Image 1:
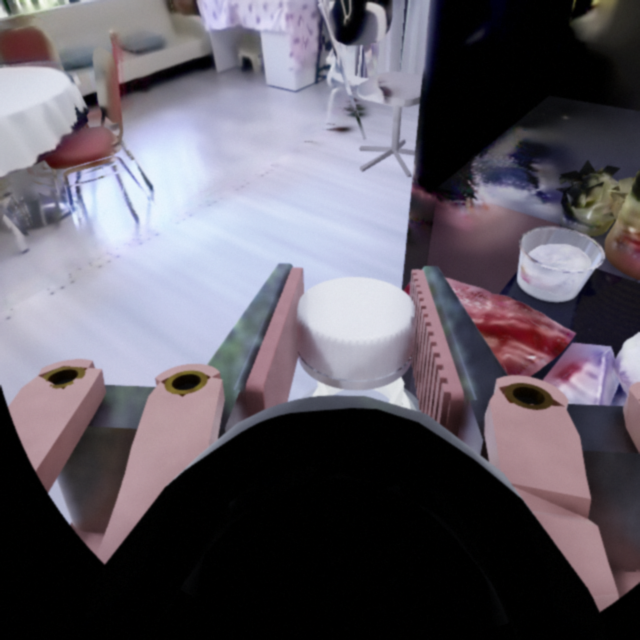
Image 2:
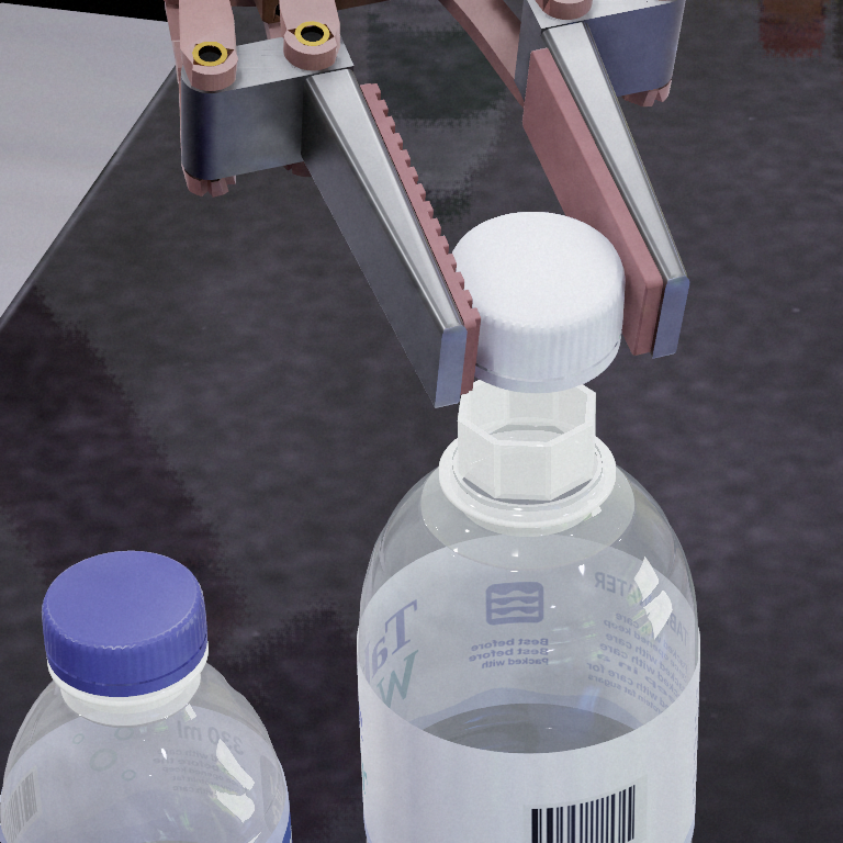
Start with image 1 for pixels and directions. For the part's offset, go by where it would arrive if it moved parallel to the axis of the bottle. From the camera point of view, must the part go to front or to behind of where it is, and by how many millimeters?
To behind, 1.5 mm
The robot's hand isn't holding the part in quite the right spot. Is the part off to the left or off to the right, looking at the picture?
It's off to the left.
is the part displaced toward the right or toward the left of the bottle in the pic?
toward the left
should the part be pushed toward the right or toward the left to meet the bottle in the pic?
toward the right
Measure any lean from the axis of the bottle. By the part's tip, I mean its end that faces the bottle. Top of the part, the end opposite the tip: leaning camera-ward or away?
Away
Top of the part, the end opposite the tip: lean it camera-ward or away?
Camera-ward
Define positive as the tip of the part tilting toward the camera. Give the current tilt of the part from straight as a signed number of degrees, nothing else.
10
